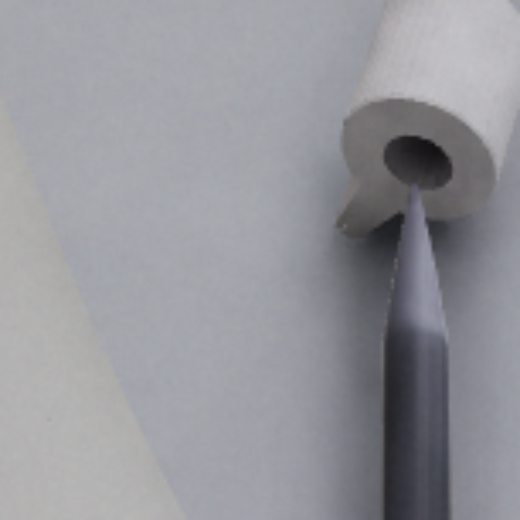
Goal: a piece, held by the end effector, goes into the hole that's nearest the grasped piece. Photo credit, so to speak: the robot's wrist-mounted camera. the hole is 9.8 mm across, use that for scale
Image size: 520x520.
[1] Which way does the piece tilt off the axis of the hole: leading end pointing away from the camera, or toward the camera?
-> away
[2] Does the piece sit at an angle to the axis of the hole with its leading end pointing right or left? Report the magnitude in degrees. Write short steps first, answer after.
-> Leading end at (414, 184)
30 mm back along its center line: (415, 377)
If it were straight, that would be at (355, 371)
The difference has a component of 58.7 px right
At about 7.68 px/mm, that's 58.7 / 7.68 = 7.6 mm
Its tail end leans asin(7.6 / 30) = 15° that way, so its leading end points left
=> left, 15°
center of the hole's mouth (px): (417, 163)
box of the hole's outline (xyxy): [383, 135, 452, 189]
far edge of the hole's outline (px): (410, 186)
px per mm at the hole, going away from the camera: 5.1
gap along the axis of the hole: 1.9 mm
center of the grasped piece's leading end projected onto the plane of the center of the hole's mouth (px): (417, 173)
